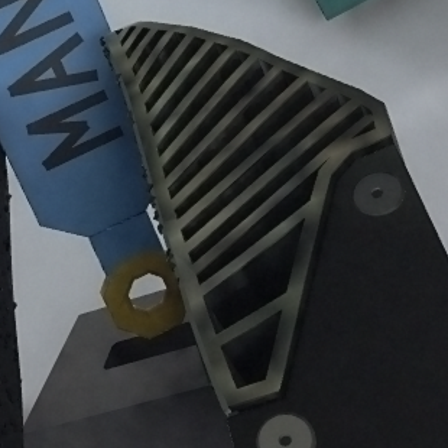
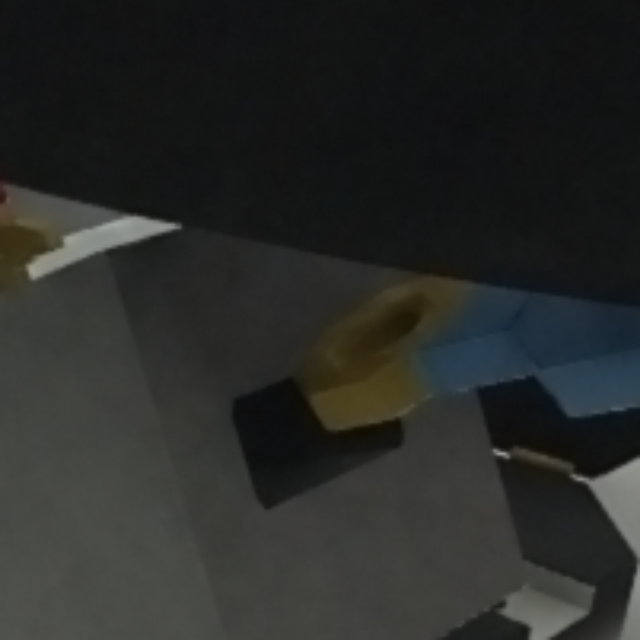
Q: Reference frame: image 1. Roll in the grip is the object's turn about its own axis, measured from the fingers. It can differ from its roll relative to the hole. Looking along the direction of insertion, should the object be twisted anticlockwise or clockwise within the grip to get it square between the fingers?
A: clockwise

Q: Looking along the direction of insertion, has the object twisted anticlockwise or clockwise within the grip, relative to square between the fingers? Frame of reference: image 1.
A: anticlockwise

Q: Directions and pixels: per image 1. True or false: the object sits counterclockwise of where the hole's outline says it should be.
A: True.

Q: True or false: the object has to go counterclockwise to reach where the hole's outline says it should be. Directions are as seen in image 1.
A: False.

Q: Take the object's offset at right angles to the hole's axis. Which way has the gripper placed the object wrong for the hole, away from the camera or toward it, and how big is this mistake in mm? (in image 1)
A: Toward the camera, 5.9 mm.

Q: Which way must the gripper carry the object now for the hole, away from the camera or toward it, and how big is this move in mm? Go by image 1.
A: Away from the camera, 5.9 mm.

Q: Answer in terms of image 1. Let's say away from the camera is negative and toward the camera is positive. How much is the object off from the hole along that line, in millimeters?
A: +5.9 mm

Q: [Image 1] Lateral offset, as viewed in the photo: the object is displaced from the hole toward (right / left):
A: Right

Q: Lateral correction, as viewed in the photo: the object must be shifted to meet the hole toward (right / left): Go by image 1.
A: Left
